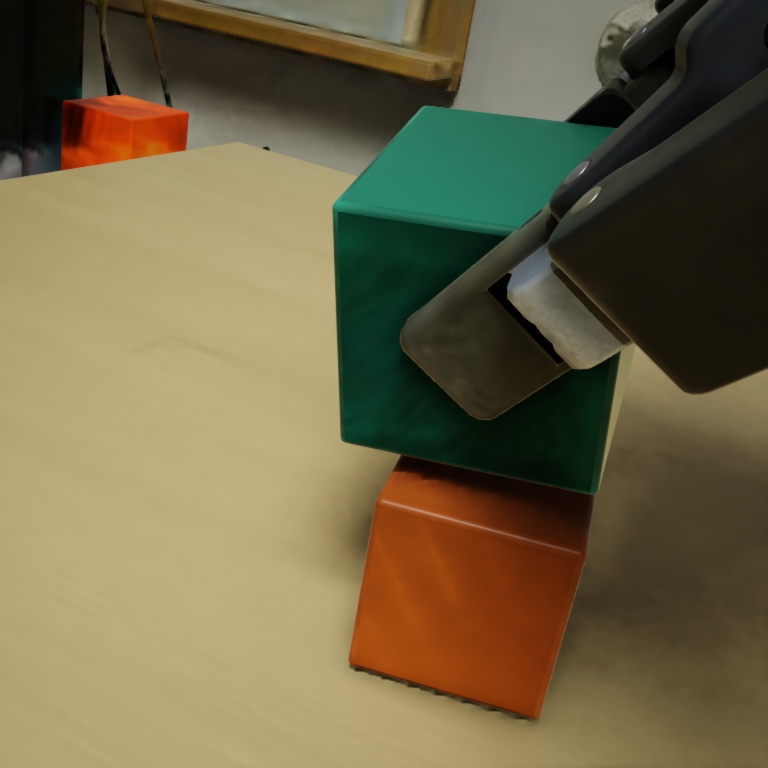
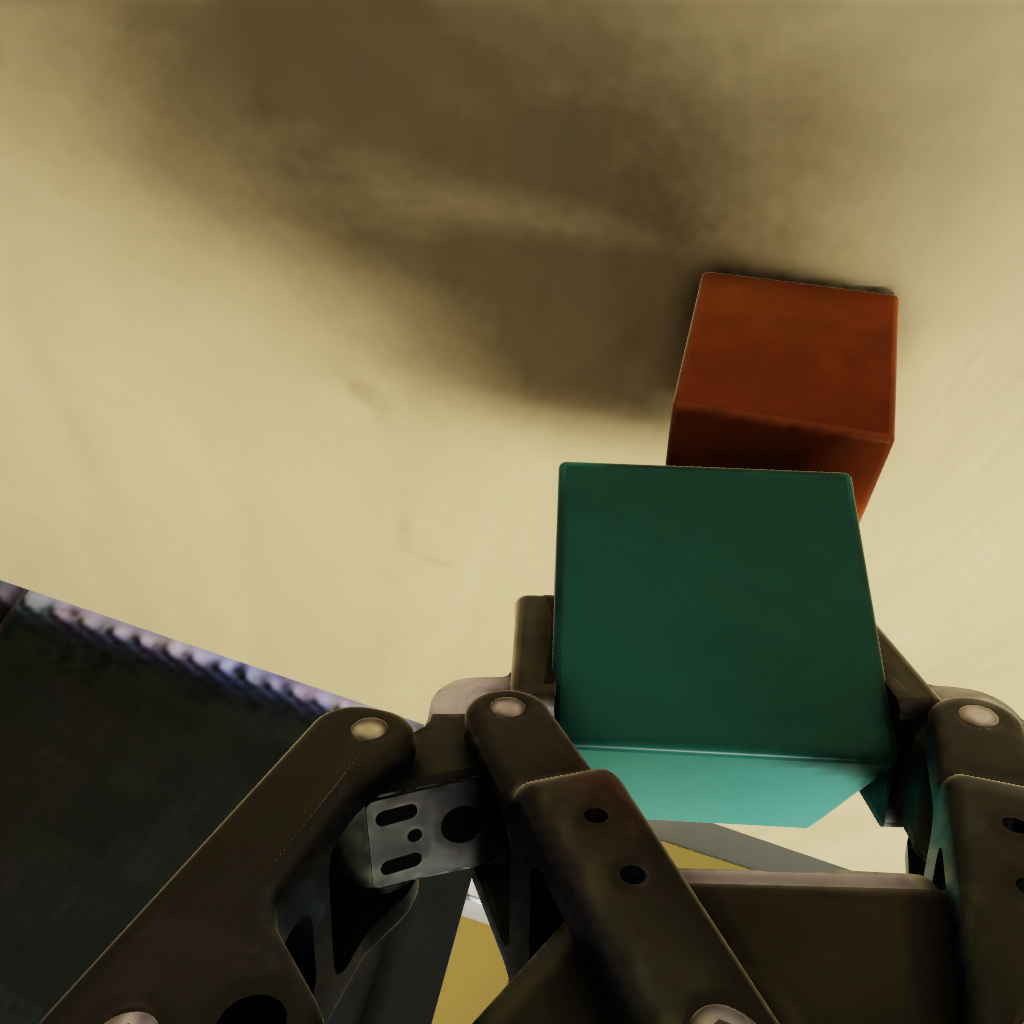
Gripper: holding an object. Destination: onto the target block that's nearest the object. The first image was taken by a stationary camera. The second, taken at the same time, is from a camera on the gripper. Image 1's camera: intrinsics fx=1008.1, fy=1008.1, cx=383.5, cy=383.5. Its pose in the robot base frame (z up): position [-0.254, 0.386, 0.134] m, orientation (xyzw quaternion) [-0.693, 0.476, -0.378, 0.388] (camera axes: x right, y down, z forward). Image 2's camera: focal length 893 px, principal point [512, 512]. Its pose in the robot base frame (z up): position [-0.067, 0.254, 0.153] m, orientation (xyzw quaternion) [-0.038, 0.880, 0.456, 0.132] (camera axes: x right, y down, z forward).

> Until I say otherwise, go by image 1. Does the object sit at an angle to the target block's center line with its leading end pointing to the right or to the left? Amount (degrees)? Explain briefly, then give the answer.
Leading end at [495, 396]
50 mm back along its center line: [514, 164]
If it were straight, that would be at [550, 153]
The difference has a component of 31.0 px to the left
At about 5.59 px/mm, that's 31.0 / 5.59 = 5.5 mm
Its rear end leans asin(5.5 / 50) = 6° that way, so its leading end points to the right
Answer: 6 deg right
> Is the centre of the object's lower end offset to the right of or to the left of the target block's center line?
left
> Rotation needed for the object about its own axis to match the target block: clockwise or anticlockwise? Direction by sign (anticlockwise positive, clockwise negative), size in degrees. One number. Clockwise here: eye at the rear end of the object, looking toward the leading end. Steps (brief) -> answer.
Across its leading end, its midline runs from [381, 374] to [617, 420]
Matched to the target block, that would run from [379, 378] to [618, 416]
So it's rolled about 3° clockwise
Answer: +3
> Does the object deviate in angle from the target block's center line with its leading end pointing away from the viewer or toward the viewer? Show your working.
If it were straight, the object would be seen about 66° from end-on
It's seen about 55° from end-on
Its rear end leans 66 - 55 = 11° toward the viewer, so its leading end points away from the viewer
Answer: away
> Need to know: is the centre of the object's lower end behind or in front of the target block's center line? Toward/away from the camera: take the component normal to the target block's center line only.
behind
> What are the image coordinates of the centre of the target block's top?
[496, 476]
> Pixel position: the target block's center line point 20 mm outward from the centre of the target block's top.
[517, 385]
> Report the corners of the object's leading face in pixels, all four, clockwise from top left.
[417, 316], [634, 355], [596, 500], [338, 444]
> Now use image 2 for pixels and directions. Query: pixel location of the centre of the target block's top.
[764, 488]
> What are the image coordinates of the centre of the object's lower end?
[684, 532]
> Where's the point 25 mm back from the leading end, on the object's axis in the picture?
[689, 652]
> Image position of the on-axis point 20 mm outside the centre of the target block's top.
[751, 573]
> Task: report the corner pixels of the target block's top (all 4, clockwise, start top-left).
[671, 404], [899, 440], [845, 562], [656, 527]
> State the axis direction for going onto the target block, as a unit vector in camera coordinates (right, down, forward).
[0.27, -0.79, 0.55]
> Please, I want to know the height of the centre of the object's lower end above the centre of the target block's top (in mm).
10.6
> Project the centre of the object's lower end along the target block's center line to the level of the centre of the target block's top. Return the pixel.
[693, 490]
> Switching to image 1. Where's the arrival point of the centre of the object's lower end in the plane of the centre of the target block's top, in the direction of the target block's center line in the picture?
[485, 442]
